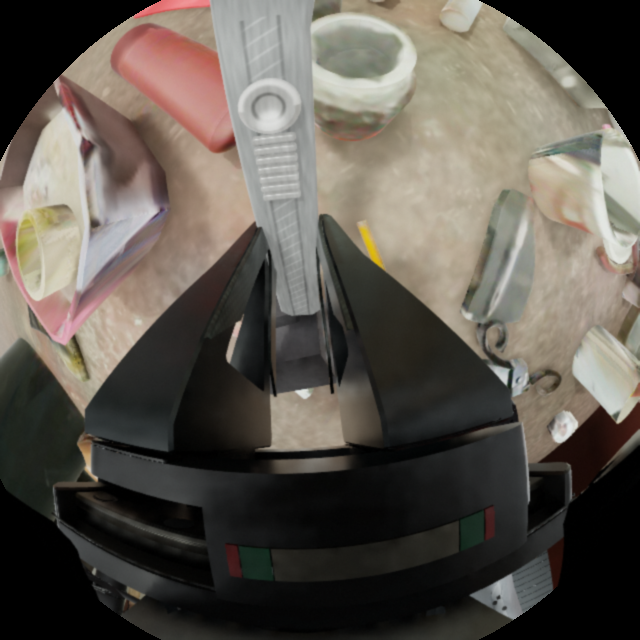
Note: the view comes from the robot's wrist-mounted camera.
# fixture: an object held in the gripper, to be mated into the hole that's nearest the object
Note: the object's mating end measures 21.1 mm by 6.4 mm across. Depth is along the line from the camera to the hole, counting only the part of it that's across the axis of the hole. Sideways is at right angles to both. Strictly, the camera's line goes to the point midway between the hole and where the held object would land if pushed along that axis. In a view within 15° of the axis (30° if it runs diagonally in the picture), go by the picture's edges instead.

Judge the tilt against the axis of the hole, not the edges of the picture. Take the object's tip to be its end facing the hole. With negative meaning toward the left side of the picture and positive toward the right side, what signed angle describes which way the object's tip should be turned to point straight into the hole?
+10°
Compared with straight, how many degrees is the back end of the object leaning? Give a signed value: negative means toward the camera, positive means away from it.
-14°
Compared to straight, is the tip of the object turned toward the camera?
No
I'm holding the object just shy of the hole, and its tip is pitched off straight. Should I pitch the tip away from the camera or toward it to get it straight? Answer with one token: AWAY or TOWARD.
TOWARD
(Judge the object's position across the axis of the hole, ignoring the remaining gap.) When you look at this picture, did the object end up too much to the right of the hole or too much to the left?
right
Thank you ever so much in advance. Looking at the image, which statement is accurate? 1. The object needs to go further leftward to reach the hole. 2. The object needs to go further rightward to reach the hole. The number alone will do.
1
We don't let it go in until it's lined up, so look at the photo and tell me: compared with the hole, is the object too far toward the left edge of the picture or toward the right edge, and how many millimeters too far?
Toward the right edge, 12.6 mm
